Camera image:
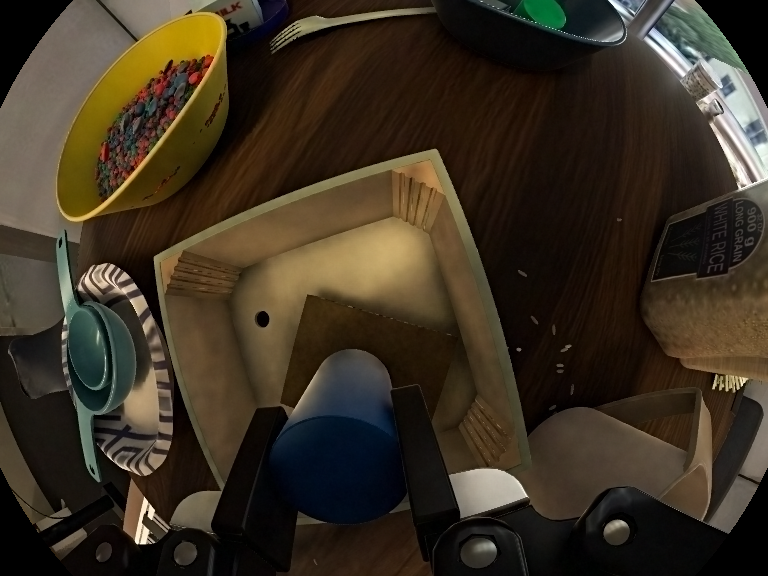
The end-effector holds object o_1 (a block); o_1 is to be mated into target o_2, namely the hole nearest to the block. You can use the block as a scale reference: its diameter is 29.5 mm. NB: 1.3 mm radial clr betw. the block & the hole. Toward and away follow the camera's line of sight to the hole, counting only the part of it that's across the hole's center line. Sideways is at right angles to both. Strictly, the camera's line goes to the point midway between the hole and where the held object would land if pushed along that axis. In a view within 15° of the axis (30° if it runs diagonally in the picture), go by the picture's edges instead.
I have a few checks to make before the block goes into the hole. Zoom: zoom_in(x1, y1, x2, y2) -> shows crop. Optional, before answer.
zoom_in(250, 290, 470, 510)
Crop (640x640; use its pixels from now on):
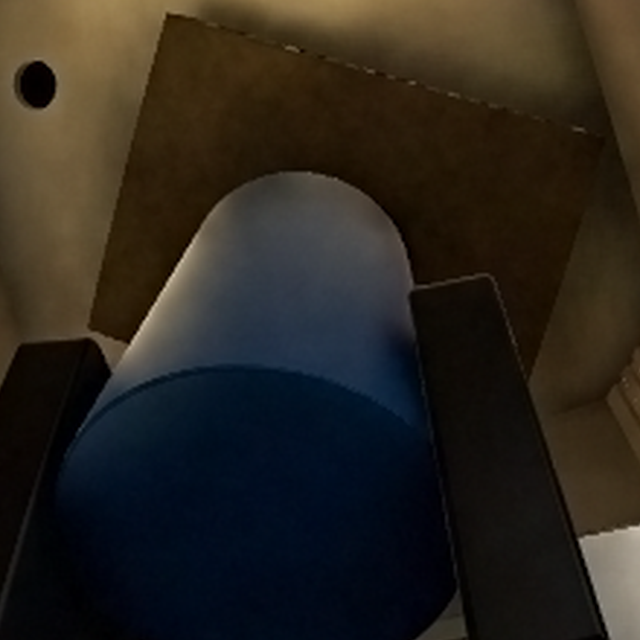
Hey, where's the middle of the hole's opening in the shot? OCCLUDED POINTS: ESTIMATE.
(316, 275)
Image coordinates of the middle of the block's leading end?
(299, 277)
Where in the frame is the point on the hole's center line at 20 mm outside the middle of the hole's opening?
(298, 310)
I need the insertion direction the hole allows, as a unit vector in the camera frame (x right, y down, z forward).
[0.04, 0.08, 1.00]
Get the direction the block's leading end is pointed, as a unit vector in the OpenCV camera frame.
[-0.05, -0.01, 1.00]
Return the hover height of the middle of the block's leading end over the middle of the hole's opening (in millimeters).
25.0
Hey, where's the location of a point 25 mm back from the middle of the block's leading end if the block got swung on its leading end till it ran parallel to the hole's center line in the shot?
(264, 334)
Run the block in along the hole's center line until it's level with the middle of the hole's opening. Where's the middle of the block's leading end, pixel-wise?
(321, 239)
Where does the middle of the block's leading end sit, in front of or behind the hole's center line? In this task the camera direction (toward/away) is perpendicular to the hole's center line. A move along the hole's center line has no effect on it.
In front
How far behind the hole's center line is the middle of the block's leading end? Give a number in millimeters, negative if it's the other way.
-6.0
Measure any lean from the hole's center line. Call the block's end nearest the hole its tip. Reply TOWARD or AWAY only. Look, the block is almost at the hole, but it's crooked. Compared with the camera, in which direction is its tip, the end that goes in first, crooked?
TOWARD
